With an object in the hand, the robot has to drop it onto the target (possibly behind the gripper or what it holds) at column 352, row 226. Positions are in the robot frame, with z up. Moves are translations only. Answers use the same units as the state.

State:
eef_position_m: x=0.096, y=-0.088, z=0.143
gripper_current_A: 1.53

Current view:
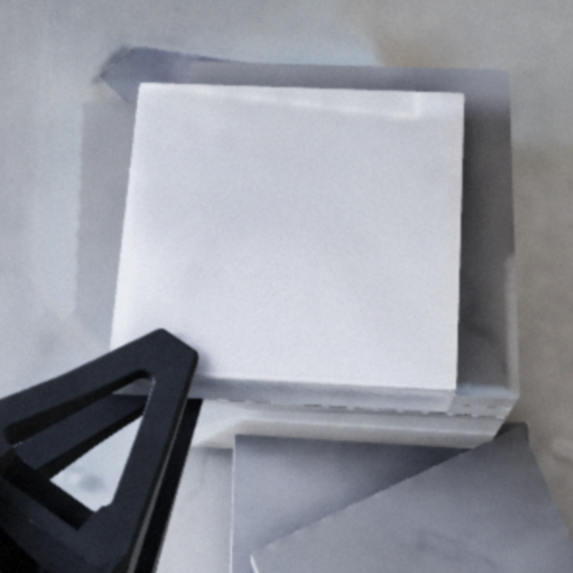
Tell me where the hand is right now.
x=0.096, y=-0.088, z=0.143
